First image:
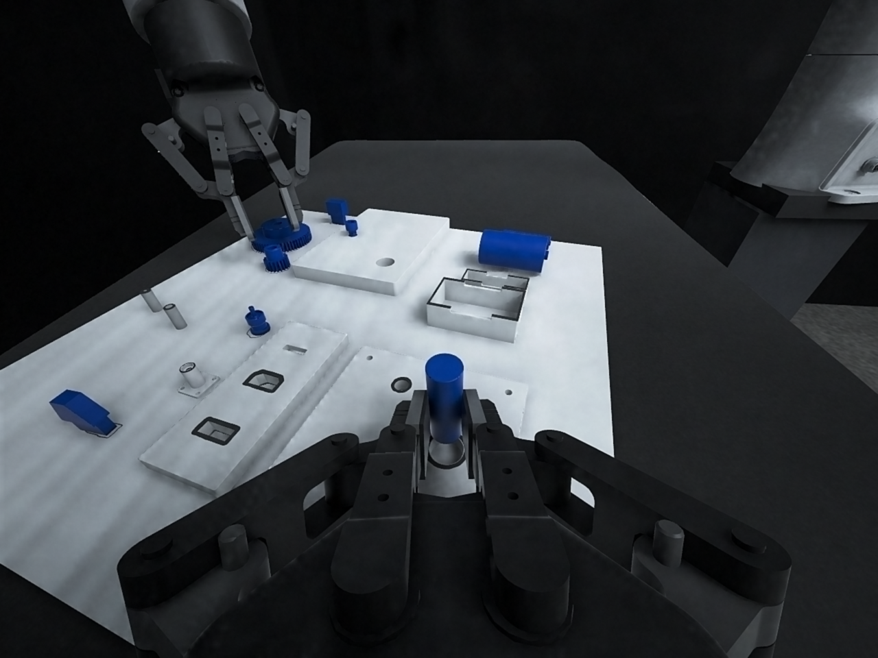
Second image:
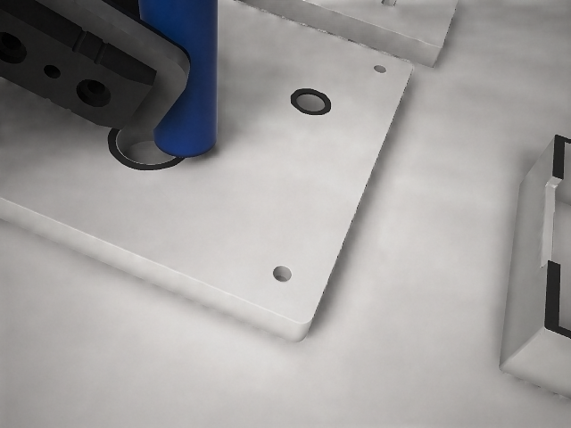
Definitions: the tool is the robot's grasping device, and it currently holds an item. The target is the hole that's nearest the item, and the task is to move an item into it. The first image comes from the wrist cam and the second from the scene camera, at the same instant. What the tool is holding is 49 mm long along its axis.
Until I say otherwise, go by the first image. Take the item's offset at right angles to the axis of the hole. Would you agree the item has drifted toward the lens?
No
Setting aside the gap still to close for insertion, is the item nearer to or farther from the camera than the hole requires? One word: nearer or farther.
farther
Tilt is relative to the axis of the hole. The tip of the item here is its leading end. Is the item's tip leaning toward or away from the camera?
It's leaning away from the camera.
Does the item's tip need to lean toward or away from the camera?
It needs to lean toward the camera.
